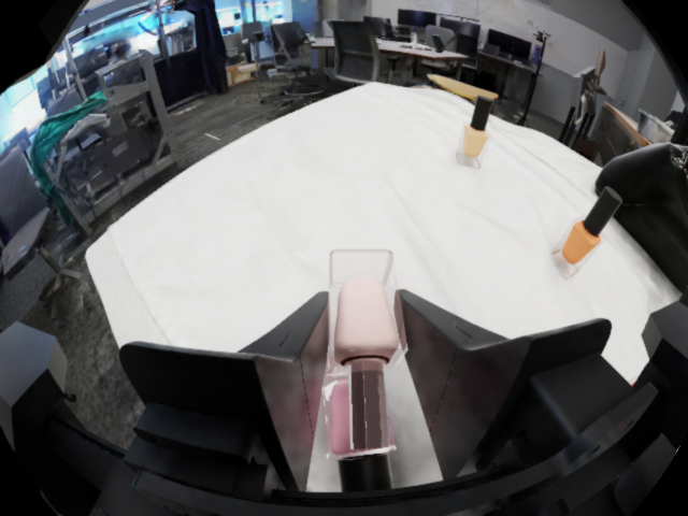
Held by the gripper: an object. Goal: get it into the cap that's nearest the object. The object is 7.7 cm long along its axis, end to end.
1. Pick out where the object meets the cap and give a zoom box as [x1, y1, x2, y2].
[290, 320, 460, 490]
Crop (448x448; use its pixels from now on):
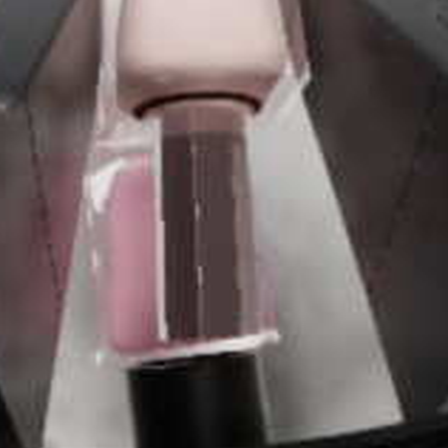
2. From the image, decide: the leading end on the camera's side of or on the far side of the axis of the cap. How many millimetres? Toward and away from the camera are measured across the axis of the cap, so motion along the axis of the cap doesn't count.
Unclear from this view: somewhere between 8.0 mm to the camera's side and 17.0 mm to the far side. A closer look or another angle would help.
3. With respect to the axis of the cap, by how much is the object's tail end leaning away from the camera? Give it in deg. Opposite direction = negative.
0
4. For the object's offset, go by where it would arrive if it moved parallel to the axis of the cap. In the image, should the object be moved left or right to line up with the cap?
Left
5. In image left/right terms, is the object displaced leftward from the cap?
No
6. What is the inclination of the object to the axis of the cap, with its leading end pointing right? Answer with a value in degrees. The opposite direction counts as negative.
-5
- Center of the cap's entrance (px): [191, 359]
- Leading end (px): [208, 338]
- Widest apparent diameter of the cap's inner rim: 113 px
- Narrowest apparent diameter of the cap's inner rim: 7 px
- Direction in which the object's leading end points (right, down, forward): [0.02, 0.77, -0.63]
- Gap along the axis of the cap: 2.5 mm
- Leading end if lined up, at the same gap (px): [188, 340]
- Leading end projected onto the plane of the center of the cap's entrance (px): [211, 356]
